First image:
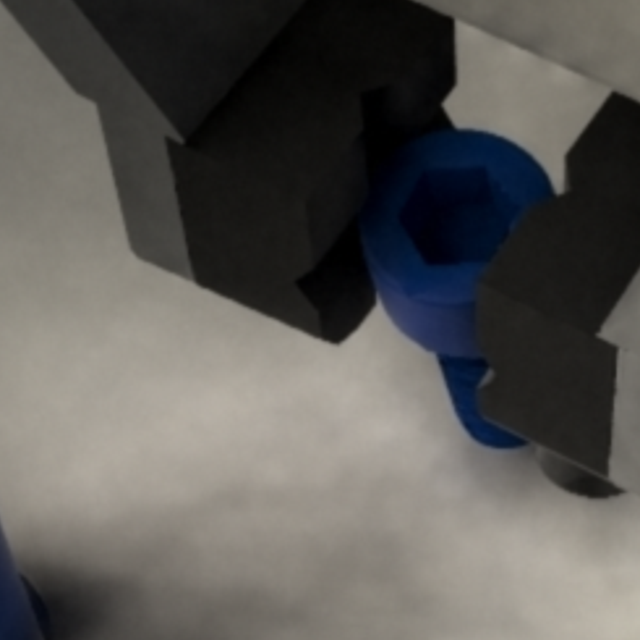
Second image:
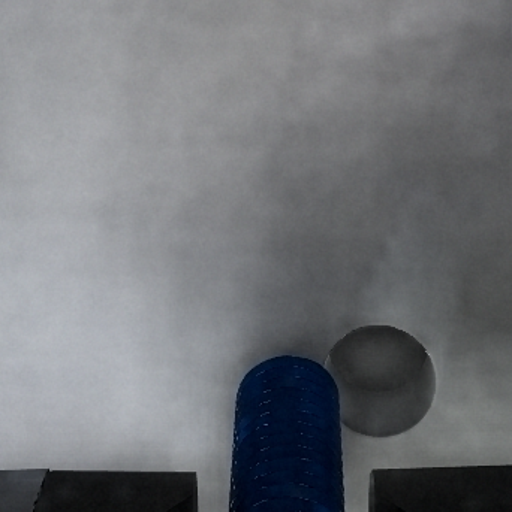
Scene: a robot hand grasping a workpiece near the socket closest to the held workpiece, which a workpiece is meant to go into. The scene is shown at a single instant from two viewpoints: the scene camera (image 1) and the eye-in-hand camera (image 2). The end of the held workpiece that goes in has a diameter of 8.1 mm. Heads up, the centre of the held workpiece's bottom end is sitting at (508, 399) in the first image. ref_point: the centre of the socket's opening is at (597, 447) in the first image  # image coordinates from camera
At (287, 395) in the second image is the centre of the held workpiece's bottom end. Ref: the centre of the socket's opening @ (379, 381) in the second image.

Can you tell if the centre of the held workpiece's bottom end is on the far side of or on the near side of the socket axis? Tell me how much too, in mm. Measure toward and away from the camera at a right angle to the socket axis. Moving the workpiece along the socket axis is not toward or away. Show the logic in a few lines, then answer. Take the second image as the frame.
The second image: leading end at (287, 395), socket at (379, 381)
The first image: leading end at (508, 399), socket at (597, 447)
Let g be the gap along the axis, d the offset away from the second image's camera, and s the offset to the right in the second image
s ≈ -7.2 mm
In the second image it looks 0.9 mm out along the axis: 0.35 g + 0.93 d + 0.09 s = 0.9
In the first image it looks 3.5 mm out along the axis: 0.61 g - 0.68 d - 0.41 s = 3.5
Solving: g = 1.9 mm, d = 0.9 mm
=> far side, 0.9 mm
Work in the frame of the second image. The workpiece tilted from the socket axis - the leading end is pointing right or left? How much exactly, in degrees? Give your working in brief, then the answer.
Leading end at (287, 395)
10 mm back along its center line: (287, 483)
If it were straight, that would be at (279, 449)
The difference has a component of 8.8 px right
At about 13.97 px/mm, that's 8.8 / 13.97 = 0.6 mm
Its tail end leans asin(0.6 / 10) = 3° that way, so its leading end points left
=> left, 3°
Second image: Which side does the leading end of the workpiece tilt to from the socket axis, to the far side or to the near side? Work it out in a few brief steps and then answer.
Leading end at (287, 395)
10 mm back along its center line: (287, 483)
If it were straight, that would be at (279, 449)
The difference has a component of 36.0 px to the far side
At about 13.82 px/mm, that's 36.0 / 13.82 = 2.6 mm
Its tail end leans asin(2.6 / 10) = 15° that way, so its leading end points to the near side
=> near side
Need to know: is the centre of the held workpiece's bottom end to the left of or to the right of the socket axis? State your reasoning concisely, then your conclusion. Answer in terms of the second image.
Leading end at (287, 395), socket at (379, 381)
Gap along the axis ≈ 2.0 mm
Pushed straight in, it lands at (289, 385)
Its miss has a component of 89.8 px left
Scale that way ≈ 12.45 px/mm
Offset = 89.8 / 12.45 = 7.2 mm
=> left
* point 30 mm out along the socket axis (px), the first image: (599, 158)
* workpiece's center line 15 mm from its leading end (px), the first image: (483, 308)
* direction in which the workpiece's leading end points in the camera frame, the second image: [0.02, -0.28, 0.96]
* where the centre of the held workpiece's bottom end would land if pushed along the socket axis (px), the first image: (509, 415)
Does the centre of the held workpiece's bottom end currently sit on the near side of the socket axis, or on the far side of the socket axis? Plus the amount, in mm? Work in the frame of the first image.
far side, 3.2 mm
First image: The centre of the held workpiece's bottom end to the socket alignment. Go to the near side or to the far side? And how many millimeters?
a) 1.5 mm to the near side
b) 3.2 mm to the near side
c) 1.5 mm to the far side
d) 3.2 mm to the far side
b
